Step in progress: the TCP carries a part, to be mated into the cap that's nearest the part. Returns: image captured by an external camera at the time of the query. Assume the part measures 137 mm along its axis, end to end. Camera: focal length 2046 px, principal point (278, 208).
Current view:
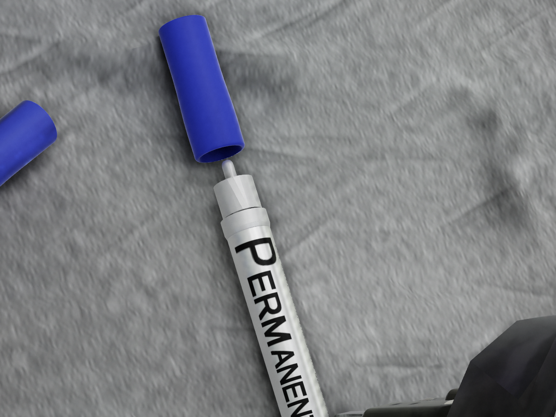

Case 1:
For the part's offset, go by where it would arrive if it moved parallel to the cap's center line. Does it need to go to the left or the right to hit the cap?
left
